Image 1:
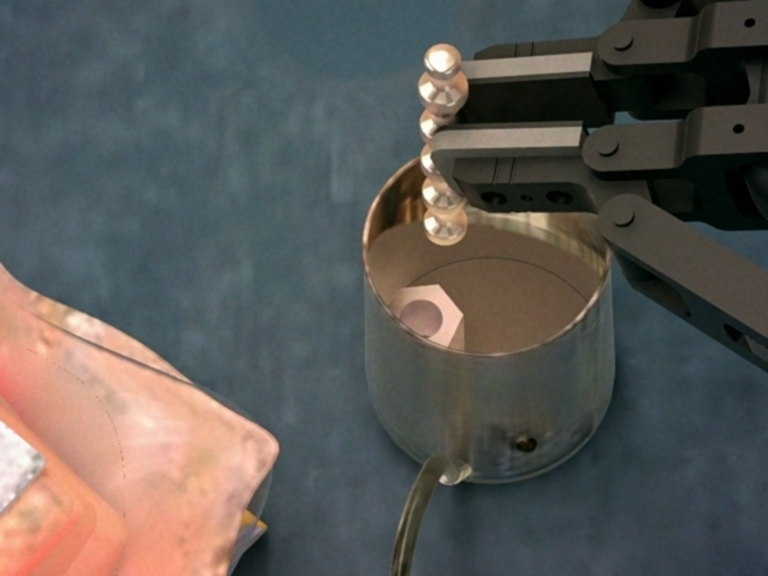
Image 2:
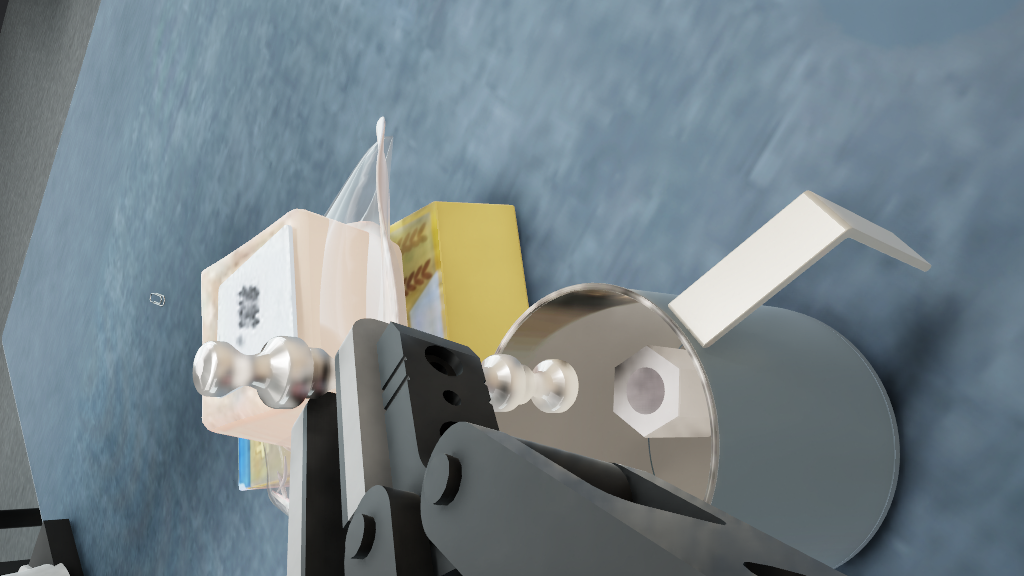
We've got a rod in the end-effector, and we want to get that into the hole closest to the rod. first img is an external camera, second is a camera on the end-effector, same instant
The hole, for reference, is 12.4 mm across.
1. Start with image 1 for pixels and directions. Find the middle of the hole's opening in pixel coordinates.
(421, 319)
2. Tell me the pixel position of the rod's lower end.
(445, 227)
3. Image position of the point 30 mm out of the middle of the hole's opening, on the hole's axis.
(418, 270)
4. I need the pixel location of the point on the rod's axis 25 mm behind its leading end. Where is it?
(444, 179)
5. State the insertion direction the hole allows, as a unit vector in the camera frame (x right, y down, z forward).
[0.05, 0.45, 0.89]
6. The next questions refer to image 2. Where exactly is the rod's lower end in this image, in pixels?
(560, 386)
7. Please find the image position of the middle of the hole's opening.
(645, 390)
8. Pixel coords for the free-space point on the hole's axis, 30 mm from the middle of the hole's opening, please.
(571, 386)
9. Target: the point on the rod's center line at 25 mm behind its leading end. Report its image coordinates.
(475, 381)
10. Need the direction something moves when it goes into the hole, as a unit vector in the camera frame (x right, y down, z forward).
[0.71, 0.13, 0.69]
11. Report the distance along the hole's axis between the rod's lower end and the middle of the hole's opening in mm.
44.3 mm
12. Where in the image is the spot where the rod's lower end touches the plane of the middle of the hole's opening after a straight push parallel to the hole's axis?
(674, 393)
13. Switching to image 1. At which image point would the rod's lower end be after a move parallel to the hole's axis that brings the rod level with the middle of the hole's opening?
(447, 302)
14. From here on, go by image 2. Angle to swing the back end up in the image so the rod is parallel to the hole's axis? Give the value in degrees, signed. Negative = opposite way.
0.3
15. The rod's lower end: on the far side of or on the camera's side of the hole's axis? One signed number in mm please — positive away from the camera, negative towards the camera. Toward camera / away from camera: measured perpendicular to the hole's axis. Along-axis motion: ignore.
-9.3
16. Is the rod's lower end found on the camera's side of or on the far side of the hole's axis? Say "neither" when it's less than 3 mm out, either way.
camera's side
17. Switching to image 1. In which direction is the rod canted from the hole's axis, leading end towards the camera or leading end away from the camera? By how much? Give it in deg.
0.1° away
